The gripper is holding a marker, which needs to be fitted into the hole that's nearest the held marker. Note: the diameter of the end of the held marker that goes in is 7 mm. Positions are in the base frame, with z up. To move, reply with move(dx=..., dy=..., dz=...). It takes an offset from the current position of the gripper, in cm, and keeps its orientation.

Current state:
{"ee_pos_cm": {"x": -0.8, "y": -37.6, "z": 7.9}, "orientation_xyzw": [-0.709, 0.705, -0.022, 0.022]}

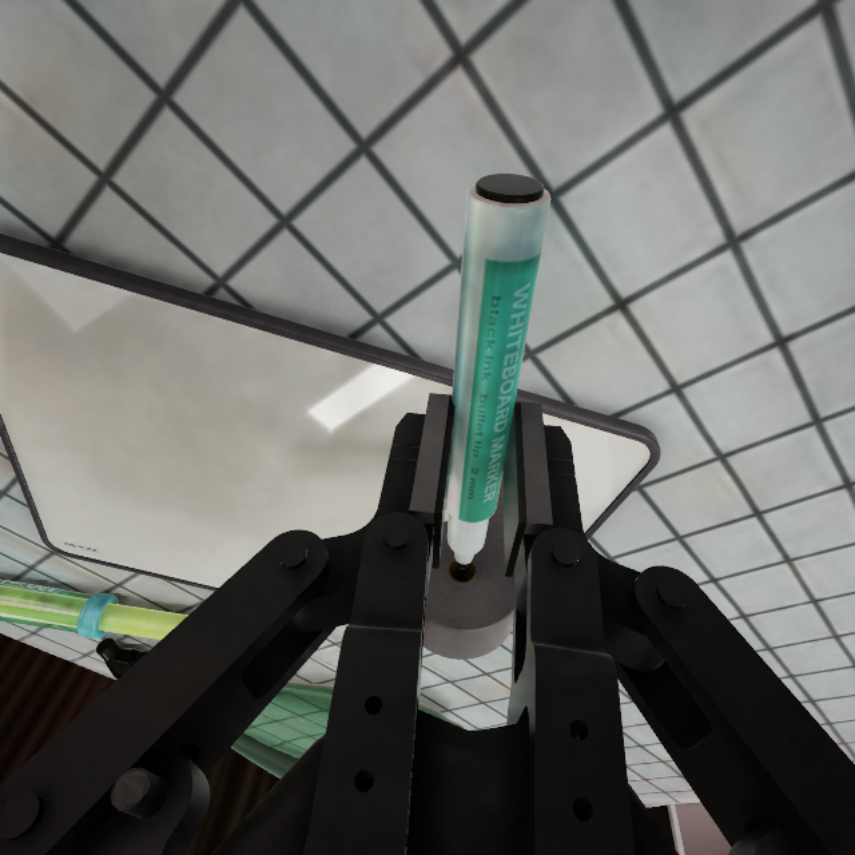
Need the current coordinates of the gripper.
{"x": -0.8, "y": -37.6, "z": 7.9}
